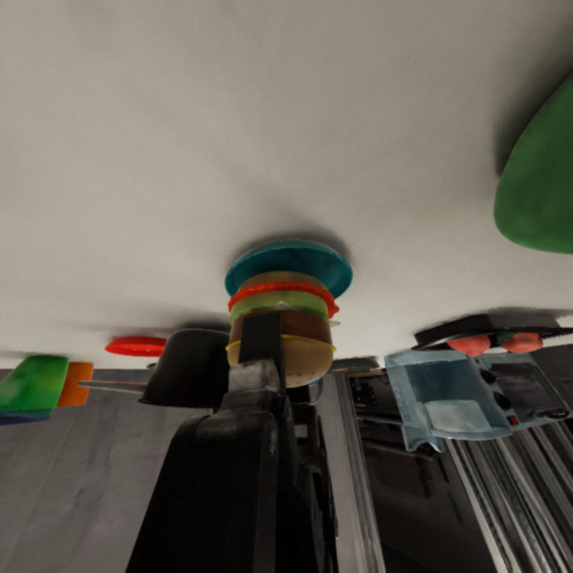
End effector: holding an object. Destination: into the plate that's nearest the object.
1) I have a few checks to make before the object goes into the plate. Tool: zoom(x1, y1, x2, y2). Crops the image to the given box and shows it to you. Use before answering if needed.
zoom(200, 160, 460, 420)
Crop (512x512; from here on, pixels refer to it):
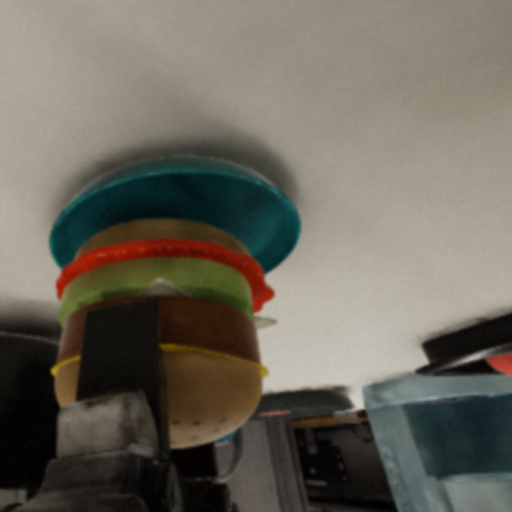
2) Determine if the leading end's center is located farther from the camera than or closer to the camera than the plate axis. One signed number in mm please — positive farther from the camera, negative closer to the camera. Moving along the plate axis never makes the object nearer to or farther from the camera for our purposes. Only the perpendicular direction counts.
1.0
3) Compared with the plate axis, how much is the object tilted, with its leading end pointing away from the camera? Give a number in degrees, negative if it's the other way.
2
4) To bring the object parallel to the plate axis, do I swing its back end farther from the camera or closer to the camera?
Farther
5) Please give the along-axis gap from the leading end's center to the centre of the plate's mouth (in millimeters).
5.4 mm
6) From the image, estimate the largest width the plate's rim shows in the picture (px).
243 px
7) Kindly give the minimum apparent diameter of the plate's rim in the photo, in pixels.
125 px
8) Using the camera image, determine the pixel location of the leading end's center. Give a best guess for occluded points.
(166, 268)
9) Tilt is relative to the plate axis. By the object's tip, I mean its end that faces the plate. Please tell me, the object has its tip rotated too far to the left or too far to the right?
Too far to the right.
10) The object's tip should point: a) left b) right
a
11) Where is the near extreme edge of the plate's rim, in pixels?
(172, 172)
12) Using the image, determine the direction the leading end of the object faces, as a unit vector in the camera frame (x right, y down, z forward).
[0.02, -0.84, 0.54]
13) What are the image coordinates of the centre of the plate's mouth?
(176, 254)
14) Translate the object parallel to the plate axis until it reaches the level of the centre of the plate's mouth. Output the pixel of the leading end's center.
(165, 256)
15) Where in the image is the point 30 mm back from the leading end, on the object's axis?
(163, 341)
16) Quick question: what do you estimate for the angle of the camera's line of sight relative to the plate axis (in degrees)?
61 deg
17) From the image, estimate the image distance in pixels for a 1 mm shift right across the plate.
2.4
